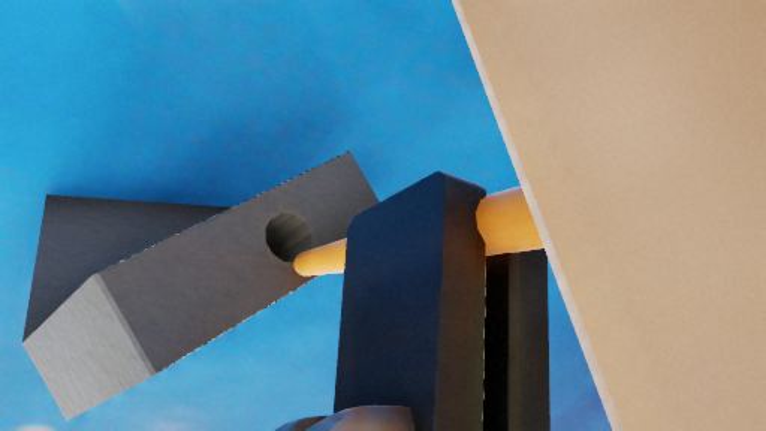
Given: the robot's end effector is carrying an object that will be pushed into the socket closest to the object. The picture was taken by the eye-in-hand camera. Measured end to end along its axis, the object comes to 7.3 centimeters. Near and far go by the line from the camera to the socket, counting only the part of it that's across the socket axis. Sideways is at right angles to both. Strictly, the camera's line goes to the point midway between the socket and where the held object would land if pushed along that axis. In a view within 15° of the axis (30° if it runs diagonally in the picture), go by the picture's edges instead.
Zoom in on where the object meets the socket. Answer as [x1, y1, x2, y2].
[250, 150, 430, 330]
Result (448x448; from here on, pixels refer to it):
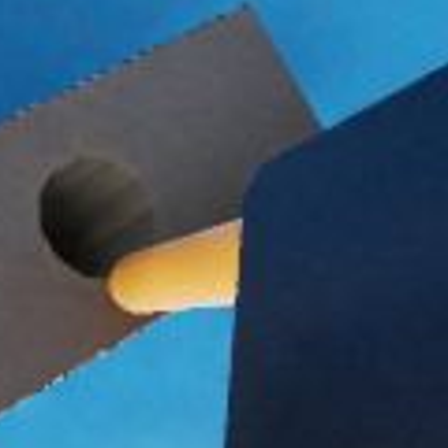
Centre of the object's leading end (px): [131, 284]
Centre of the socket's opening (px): [97, 217]
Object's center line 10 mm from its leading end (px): [207, 268]
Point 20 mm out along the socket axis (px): [248, 120]
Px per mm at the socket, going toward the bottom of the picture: 14.6
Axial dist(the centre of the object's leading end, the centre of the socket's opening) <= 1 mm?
Yes
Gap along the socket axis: 0.9 mm
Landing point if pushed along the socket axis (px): [125, 288]
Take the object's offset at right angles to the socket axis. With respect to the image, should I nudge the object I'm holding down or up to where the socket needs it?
up
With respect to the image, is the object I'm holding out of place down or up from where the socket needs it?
down
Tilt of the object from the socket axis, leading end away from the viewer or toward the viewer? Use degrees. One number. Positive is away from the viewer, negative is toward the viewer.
5
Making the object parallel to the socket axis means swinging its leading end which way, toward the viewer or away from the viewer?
Toward
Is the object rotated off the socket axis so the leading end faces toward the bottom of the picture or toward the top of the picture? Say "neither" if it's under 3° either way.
Up
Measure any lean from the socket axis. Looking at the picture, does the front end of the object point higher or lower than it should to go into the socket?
higher
